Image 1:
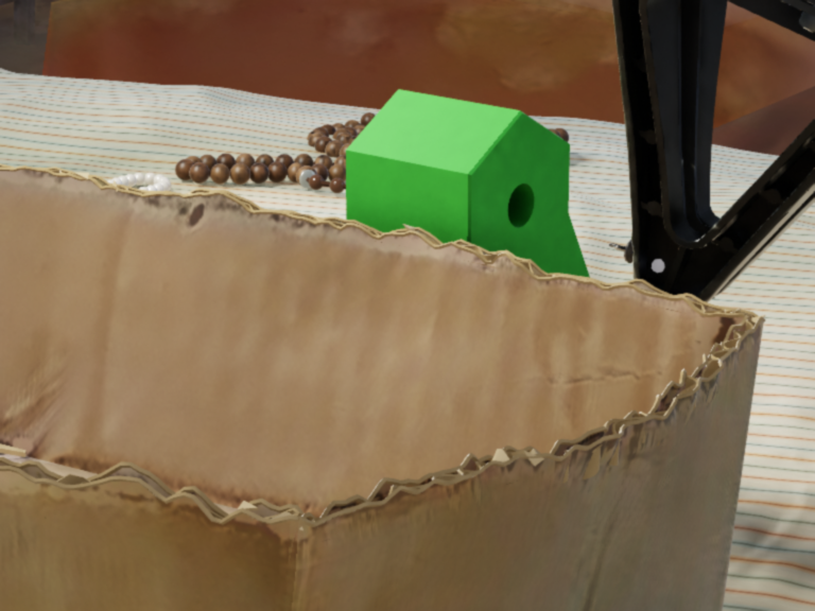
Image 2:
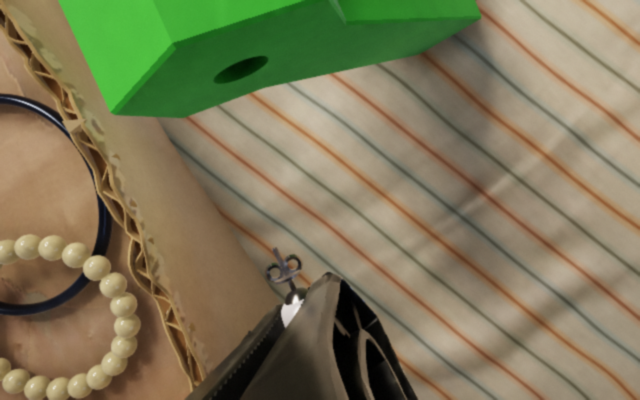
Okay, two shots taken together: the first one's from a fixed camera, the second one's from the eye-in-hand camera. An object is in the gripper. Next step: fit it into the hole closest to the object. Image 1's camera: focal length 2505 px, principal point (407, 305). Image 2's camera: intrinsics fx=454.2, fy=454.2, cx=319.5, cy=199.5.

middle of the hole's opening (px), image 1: (521, 205)
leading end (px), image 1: (609, 244)
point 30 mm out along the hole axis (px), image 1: (644, 230)
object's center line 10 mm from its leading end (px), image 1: (652, 257)
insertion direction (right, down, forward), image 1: [-0.78, -0.19, 0.60]
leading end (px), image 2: (273, 247)
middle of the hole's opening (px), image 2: (241, 70)
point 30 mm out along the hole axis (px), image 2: (321, 250)
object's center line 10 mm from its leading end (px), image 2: (299, 301)
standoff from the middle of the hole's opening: 27 mm
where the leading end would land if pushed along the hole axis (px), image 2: (204, 93)
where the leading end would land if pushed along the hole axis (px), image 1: (498, 221)
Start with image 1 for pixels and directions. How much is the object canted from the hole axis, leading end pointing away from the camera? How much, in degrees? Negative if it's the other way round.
-1
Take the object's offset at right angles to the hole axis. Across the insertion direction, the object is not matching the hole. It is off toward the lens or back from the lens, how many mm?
Toward the lens, 7 mm.
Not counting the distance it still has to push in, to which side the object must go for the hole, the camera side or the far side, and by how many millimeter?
To the far side, 7 mm.
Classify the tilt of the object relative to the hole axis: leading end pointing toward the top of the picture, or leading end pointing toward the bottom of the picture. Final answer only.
up
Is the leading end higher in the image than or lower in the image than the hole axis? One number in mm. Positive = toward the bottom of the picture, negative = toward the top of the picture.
4
